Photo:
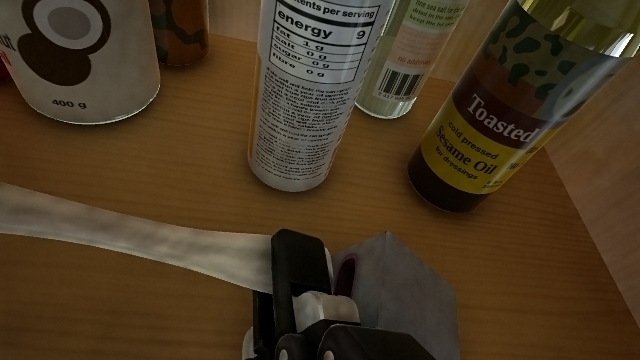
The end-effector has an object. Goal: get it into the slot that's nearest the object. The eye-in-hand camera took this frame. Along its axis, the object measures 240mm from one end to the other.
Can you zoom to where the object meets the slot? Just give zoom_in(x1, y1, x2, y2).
zoom_in(130, 90, 380, 340)
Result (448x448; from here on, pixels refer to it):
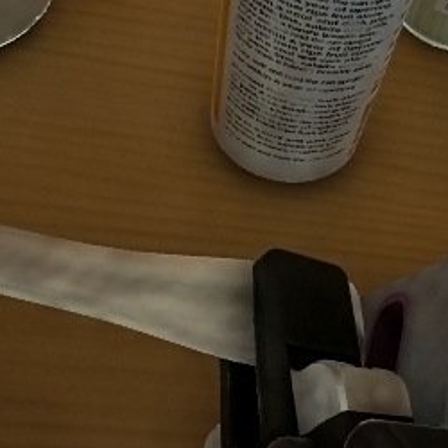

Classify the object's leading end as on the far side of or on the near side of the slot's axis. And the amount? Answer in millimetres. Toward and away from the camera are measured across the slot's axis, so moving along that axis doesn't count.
5.4 mm to the far side

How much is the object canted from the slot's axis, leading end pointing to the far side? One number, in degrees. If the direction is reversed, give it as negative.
11

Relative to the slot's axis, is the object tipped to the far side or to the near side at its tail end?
Near side

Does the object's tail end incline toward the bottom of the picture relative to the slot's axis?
Yes

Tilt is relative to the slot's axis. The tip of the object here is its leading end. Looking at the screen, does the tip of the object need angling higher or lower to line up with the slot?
Lower
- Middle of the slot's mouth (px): [384, 345]
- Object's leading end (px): [354, 328]
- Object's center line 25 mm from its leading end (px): [260, 314]
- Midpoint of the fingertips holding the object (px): [281, 278]
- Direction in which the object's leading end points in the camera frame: [0.78, 0.26, 0.56]
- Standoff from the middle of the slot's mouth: 5.6 mm
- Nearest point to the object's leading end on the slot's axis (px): [367, 332]
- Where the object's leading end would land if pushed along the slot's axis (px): [371, 340]
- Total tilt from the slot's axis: 23 degrees
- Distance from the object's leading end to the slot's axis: 5.5 mm
